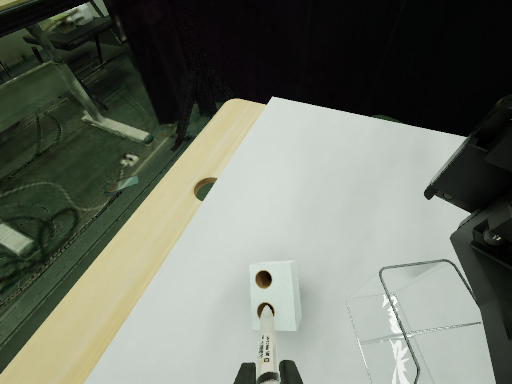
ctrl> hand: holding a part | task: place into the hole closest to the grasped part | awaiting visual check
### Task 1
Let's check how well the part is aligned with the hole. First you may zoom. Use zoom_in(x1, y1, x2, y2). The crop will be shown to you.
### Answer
zoom_in(230, 250, 330, 350)
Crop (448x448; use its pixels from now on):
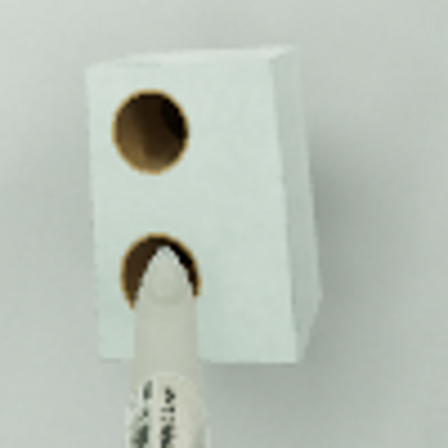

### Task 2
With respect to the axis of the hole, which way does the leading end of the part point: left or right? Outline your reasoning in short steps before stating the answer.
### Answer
Leading end at (165, 257)
50 mm back along its center line: (167, 391)
If it were straight, that would be at (86, 342)
The difference has a component of 78.0 px right
At about 6.98 px/mm, that's 78.0 / 6.98 = 11.2 mm
Its back end leans asin(11.2 / 50) = 13° that way, so its leading end points left
Final answer: Left

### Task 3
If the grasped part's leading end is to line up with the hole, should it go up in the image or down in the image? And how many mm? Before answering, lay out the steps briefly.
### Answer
Leading end at (165, 257), hole at (159, 278)
Gap along the axis ≈ 2.8 mm
Pushed straight in, it lands at (168, 253)
Its miss has a component of 24.9 px up in the image
Scale that way ≈ 5.82 px/mm
Offset = 24.9 / 5.82 = 4.3 mm
Final answer: Down, 4.3 mm

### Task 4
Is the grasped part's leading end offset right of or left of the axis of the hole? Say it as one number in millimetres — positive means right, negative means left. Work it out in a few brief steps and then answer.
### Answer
Leading end at (165, 257), hole at (159, 278)
Gap along the axis ≈ 2.8 mm
Pushed straight in, it lands at (168, 253)
Its miss has a component of 9.4 px right
Scale that way ≈ 5.24 px/mm
Offset = 9.4 / 5.24 = 1.8 mm
Final answer: 1.8

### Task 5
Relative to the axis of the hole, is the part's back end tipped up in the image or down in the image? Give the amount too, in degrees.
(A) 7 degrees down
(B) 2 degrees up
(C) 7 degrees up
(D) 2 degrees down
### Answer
A

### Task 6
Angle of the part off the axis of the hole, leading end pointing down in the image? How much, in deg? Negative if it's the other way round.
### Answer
-7
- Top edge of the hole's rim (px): (159, 237)
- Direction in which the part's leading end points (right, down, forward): [0.04, 0.11, 0.99]
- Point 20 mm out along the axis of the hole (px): (132, 308)
